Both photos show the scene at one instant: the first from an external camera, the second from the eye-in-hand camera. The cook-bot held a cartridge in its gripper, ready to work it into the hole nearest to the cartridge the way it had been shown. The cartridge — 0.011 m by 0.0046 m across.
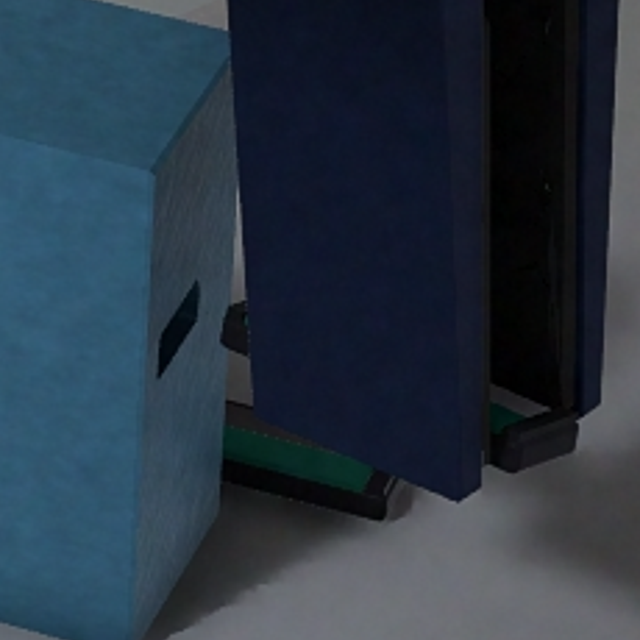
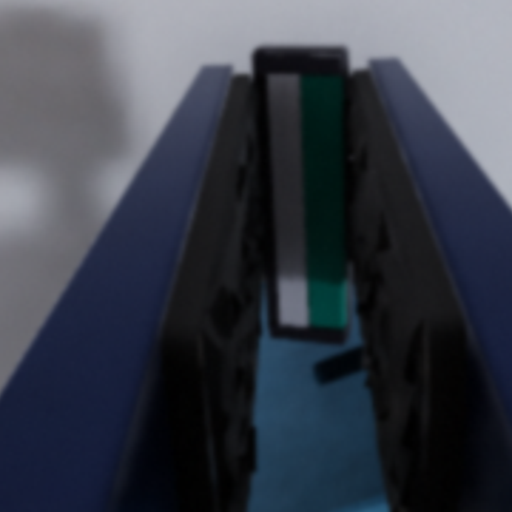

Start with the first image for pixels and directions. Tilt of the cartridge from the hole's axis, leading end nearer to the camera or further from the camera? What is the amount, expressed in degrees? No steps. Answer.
19° further

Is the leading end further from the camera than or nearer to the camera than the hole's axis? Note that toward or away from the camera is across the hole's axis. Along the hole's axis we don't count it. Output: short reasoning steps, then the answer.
The first image: leading end at (252, 315), hole at (178, 328)
The second image: leading end at (309, 334), hole at (355, 359)
Let g be the gap along the axis, d the offset away from the first image's camera, and s the offset downward in the first image
s ≈ -3.1 mm
In the first image it looks 7.0 mm out along the axis: 0.97 g + 0.26 d = 7.0
In the second image it looks -4.3 mm across the axis (right is positive): -0.72 d + 0.7 s = -4.3
Solving: g = 6.4 mm, d = 3.0 mm
Answer: further

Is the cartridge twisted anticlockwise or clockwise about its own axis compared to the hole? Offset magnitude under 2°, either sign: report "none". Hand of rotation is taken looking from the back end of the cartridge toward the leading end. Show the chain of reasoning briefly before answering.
Across its leading end, its midline runs from (248, 336) to (255, 295)
Matched to the hole, that would run from (252, 334) to (251, 297)
So it's rolled about 16° clockwise
Answer: clockwise
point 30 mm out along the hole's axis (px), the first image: (455, 398)
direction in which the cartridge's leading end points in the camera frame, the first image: [-0.72, -0.33, 0.61]
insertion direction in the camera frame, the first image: [-0.92, -0.24, 0.32]
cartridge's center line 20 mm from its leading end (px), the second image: (304, 196)
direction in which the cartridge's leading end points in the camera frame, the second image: [0.04, 0.93, 0.37]
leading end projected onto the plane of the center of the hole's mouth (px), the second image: (327, 373)
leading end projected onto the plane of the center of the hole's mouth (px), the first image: (193, 300)
